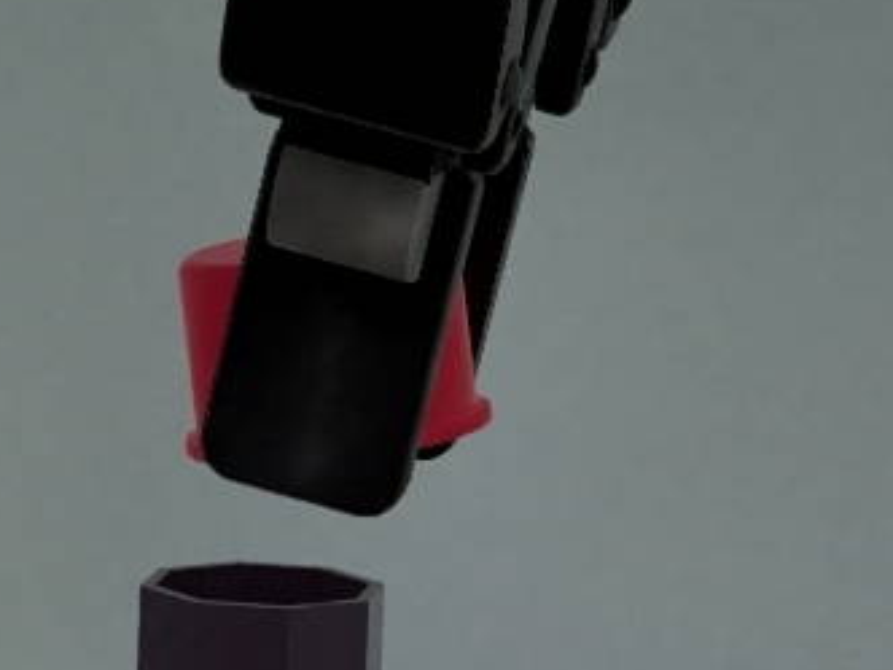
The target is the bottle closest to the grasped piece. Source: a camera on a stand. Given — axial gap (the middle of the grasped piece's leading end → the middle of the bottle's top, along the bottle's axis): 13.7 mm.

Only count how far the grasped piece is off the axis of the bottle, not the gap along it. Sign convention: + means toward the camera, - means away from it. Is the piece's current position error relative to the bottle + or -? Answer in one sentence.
The error is -.
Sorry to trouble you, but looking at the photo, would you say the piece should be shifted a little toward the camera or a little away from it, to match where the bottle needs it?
toward
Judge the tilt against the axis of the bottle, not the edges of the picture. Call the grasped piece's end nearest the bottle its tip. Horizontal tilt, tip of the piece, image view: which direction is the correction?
Left
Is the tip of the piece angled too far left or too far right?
Too far right
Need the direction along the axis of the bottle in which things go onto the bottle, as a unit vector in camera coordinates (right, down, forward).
[-0.04, 0.98, 0.21]
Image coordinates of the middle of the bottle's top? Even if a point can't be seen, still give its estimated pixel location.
(263, 582)
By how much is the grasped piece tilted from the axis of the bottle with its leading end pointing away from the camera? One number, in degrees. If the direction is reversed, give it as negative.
-1.0
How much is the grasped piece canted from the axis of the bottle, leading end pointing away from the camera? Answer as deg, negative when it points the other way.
-1.0
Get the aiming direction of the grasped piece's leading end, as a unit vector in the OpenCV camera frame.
[0.12, 0.98, 0.19]
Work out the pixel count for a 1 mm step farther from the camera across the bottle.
1.9
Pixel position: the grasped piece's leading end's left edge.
(185, 455)
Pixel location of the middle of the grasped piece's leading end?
(339, 437)
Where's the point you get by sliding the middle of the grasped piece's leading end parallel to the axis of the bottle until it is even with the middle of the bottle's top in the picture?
(334, 563)
